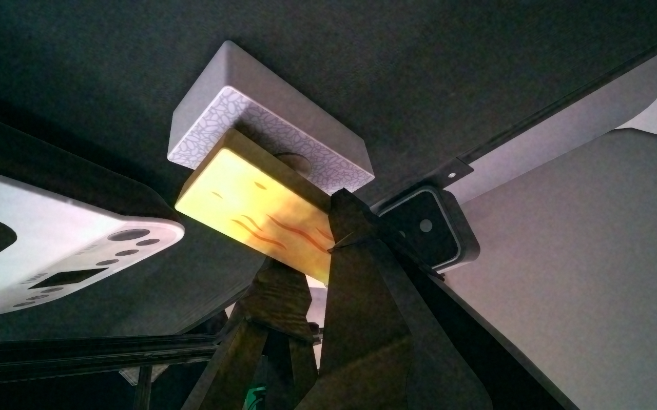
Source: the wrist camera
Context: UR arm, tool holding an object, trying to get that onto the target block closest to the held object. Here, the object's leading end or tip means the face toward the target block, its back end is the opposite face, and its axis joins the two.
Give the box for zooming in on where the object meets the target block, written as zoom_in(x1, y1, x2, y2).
zoom_in(140, 0, 530, 390)
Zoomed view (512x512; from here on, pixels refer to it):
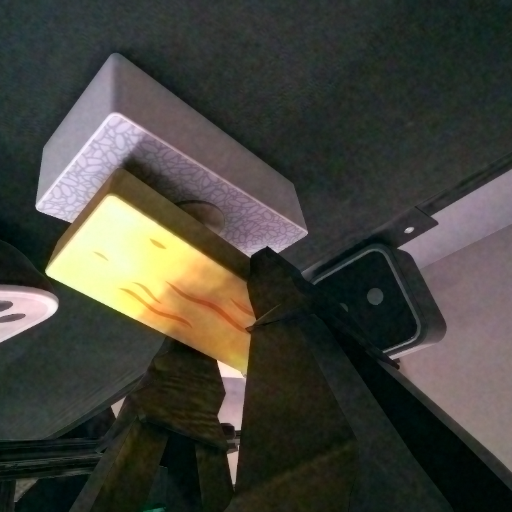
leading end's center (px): (222,289)
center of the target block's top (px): (191,225)
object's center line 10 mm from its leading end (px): (223,319)
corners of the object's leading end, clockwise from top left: (119,162), (349,326), (284,366), (55,242)
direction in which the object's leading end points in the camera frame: [-0.07, -0.66, 0.75]
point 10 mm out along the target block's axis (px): (195,255)
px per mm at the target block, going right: 3.6
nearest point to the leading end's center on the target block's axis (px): (199,292)
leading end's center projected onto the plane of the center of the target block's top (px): (212,223)
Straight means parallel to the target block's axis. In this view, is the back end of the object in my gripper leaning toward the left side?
Yes
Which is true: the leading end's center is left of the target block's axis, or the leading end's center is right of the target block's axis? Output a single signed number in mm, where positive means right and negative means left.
5.8
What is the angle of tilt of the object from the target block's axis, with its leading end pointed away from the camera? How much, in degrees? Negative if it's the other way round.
18
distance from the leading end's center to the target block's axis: 5.8 mm
